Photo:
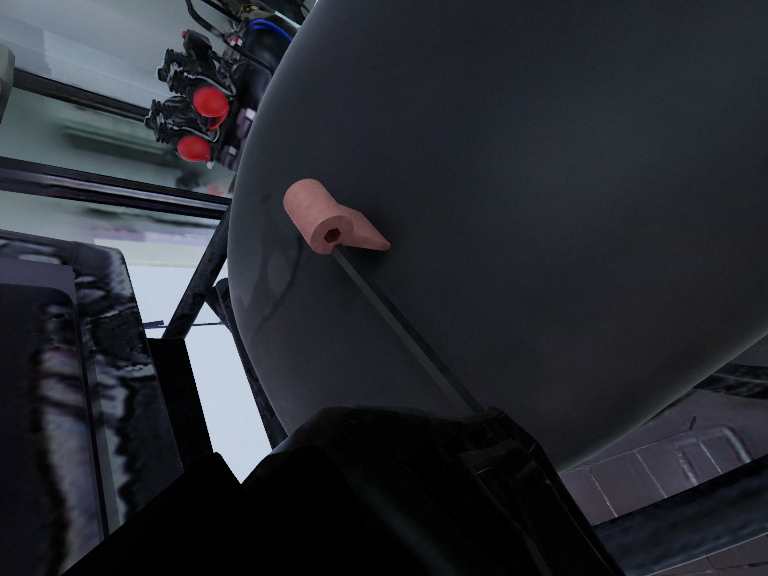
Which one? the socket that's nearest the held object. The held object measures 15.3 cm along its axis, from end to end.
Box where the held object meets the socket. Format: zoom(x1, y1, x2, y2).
zoom(300, 220, 400, 320)
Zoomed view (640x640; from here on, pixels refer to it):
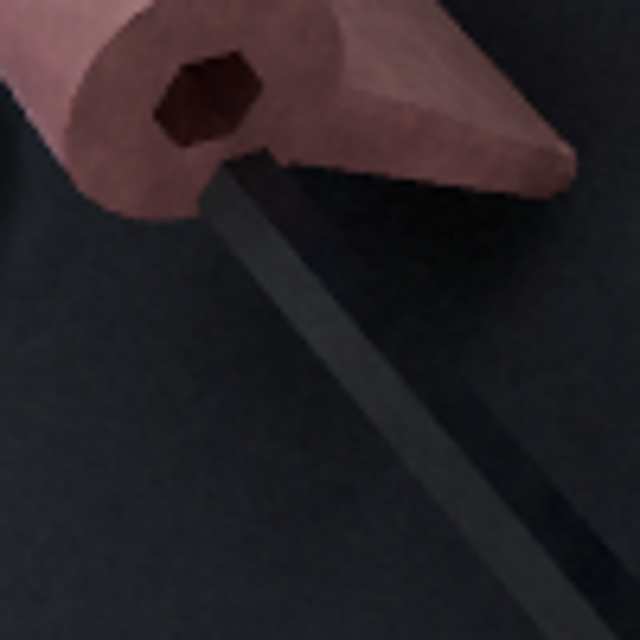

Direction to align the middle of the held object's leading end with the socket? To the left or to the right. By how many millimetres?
1.5 mm right

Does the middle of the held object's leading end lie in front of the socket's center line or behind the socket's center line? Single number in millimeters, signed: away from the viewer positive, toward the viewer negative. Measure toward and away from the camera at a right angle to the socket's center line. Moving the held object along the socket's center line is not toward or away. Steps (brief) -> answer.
Leading end at (241, 189), socket at (208, 100)
Gap along the axis ≈ 4.2 mm
Pushed straight in, it lands at (205, 140)
Its miss has a component of 30.6 px away from the viewer
Scale that way ≈ 12.68 px/mm
Offset = 30.6 / 12.68 = 2.4 mm
Final answer: 2.4
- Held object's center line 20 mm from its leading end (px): (442, 433)
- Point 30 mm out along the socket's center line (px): (498, 482)
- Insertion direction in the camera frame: [-0.53, -0.67, 0.52]
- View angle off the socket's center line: 47°
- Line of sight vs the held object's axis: 50°
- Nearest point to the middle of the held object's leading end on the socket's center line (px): (245, 148)
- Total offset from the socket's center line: 2.8 mm
